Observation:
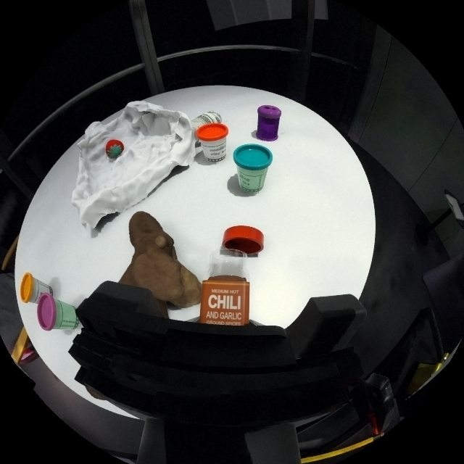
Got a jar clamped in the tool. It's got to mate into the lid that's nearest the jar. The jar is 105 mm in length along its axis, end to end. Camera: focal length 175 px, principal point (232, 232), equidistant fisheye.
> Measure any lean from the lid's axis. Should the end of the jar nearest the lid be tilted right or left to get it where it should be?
right
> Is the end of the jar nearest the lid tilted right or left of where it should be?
left
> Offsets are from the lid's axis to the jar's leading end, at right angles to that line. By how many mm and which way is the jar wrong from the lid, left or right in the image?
13.7 mm left
